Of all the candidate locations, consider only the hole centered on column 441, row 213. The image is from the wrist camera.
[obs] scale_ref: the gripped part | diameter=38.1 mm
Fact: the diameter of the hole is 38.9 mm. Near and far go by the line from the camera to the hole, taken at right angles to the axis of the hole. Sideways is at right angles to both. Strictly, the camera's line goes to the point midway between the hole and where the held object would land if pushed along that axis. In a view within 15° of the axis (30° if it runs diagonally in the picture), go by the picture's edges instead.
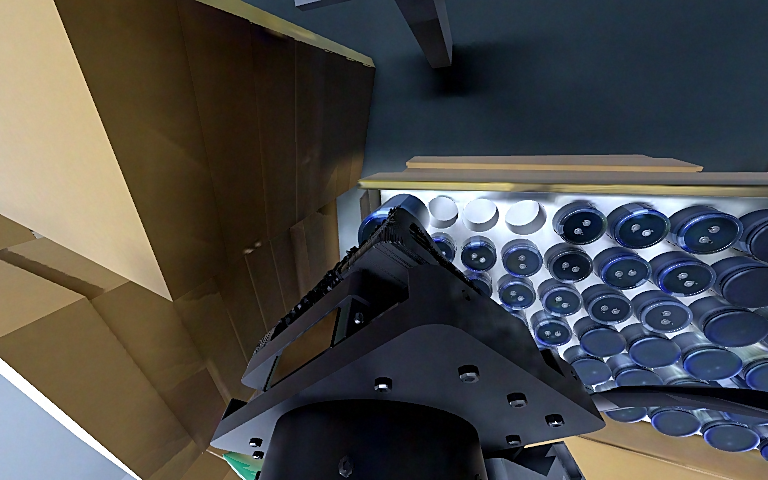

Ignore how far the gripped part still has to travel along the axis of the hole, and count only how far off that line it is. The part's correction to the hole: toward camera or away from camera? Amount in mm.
Away from camera, 16.3 mm.
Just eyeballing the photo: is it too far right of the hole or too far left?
It's too far left.
